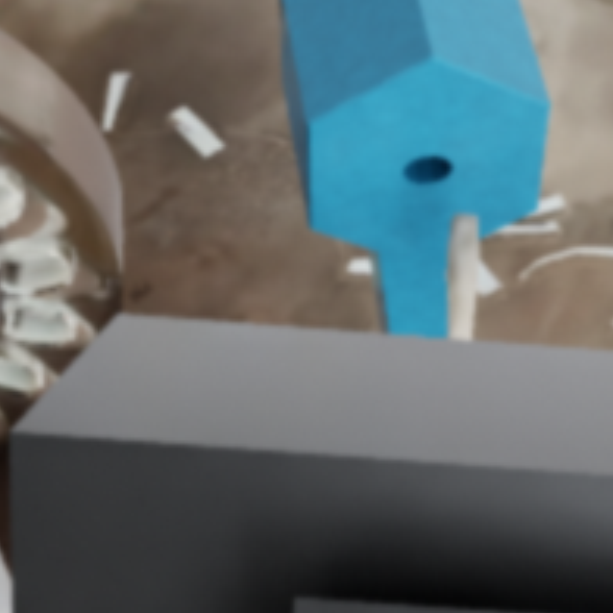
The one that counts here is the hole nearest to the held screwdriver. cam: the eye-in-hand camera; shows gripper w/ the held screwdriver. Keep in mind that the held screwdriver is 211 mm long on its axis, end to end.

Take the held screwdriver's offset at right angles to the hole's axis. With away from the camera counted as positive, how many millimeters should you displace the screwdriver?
-1 mm
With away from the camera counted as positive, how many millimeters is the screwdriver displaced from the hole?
1 mm
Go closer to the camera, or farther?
Closer.
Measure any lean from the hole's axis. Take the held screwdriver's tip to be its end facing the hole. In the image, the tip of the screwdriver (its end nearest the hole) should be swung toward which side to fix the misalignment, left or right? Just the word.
left
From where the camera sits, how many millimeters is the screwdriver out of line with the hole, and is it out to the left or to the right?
4 mm, to the right
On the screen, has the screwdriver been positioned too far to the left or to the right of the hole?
It has been positioned too far to the right.
